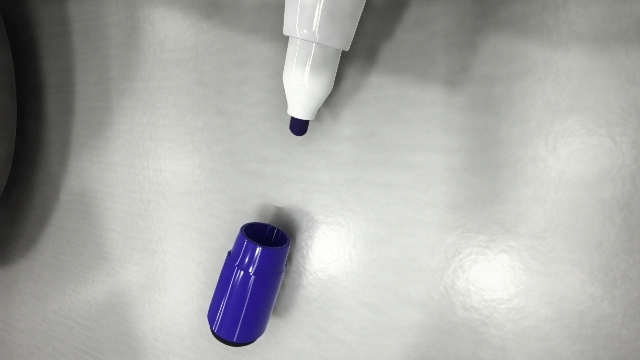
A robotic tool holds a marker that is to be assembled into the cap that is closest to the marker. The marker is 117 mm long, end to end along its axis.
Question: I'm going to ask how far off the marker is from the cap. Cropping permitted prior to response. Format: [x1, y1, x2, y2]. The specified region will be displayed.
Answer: [190, 0, 500, 310]
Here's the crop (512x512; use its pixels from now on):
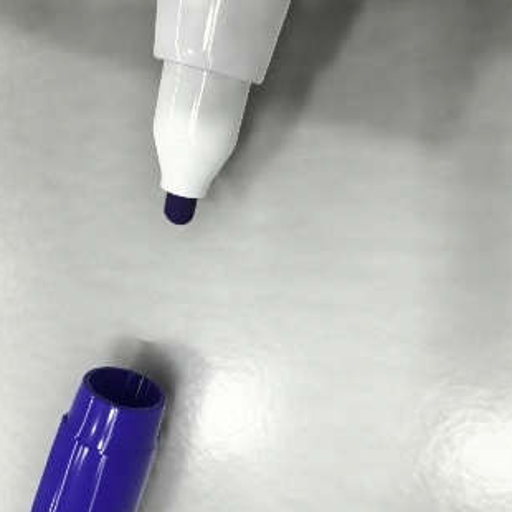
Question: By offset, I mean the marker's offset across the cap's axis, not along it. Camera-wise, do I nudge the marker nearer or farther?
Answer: farther
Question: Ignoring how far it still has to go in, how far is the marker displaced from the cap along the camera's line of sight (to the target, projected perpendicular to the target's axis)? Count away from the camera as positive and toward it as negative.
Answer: -1.6 mm
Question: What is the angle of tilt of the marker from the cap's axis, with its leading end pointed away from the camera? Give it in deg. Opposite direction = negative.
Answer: 9
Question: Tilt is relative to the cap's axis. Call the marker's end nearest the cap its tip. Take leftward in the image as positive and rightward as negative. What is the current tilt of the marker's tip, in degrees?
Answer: -6°
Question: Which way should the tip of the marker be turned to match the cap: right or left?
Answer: Left
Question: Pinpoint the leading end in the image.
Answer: (177, 222)
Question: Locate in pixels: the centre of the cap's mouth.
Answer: (125, 387)
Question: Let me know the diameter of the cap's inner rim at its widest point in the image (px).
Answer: 74
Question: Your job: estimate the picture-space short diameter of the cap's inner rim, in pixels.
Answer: 34
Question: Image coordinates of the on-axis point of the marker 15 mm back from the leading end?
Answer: (198, 121)
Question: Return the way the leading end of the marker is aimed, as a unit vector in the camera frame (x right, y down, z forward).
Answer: [-0.23, 0.89, 0.41]
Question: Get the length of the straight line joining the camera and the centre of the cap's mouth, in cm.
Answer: 8.9 cm
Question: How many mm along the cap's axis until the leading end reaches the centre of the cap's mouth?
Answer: 29.5 mm
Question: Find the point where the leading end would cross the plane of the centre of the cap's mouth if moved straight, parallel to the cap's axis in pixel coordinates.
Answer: (121, 390)
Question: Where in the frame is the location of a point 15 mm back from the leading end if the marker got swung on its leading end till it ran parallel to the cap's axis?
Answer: (209, 124)
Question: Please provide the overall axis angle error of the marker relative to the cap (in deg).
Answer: 11
